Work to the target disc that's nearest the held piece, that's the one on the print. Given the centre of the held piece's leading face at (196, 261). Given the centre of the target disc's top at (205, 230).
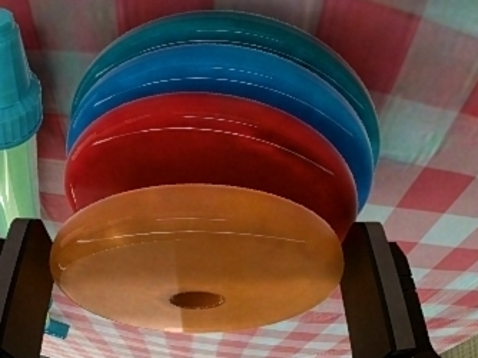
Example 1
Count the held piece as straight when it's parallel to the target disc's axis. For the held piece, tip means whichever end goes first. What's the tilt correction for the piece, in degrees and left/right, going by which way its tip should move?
8° right
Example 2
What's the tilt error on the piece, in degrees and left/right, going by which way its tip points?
8° left
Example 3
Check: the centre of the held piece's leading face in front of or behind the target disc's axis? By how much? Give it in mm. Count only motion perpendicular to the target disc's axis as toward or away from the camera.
1.2 mm behind
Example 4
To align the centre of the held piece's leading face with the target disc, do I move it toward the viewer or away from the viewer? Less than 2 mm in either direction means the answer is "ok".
ok
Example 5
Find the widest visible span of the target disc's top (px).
289
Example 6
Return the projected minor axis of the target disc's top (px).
158
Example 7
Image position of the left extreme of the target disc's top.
(68, 208)
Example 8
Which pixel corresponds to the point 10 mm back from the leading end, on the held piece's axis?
(196, 291)
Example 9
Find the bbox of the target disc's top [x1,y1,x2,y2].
[65, 123, 352, 286]
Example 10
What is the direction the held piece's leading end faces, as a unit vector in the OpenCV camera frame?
[-0.01, -0.81, 0.59]
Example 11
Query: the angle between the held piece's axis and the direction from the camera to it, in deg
65
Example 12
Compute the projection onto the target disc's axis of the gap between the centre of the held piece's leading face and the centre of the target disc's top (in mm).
10.9
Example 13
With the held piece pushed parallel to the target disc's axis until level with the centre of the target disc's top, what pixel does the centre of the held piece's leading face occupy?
(201, 232)
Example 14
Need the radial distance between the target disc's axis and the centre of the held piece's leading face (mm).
1.6
